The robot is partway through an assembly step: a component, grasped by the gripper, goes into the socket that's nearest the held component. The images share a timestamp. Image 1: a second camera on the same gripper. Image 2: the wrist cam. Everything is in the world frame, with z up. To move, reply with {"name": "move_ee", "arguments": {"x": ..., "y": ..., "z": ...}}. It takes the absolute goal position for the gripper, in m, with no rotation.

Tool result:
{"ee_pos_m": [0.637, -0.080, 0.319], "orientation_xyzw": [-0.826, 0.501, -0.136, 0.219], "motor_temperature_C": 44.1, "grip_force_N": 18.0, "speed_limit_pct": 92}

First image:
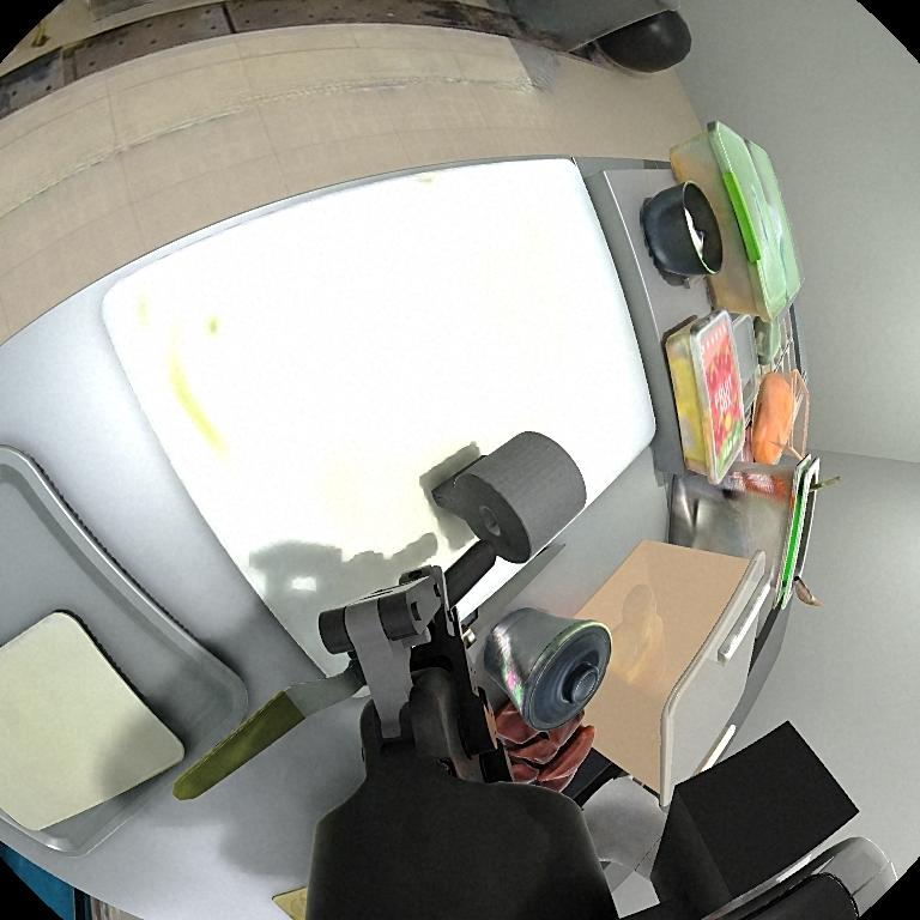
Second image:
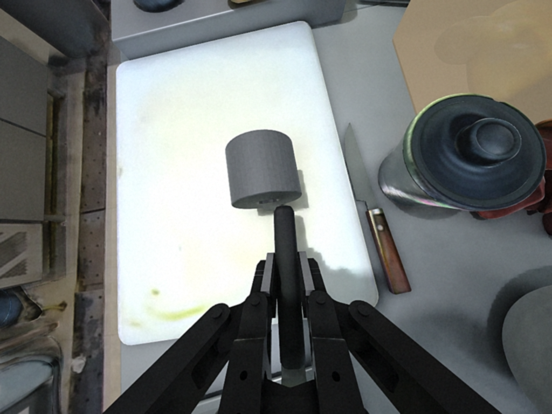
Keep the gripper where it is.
{"name": "move_ee", "arguments": {"x": 0.637, "y": -0.080, "z": 0.319}}
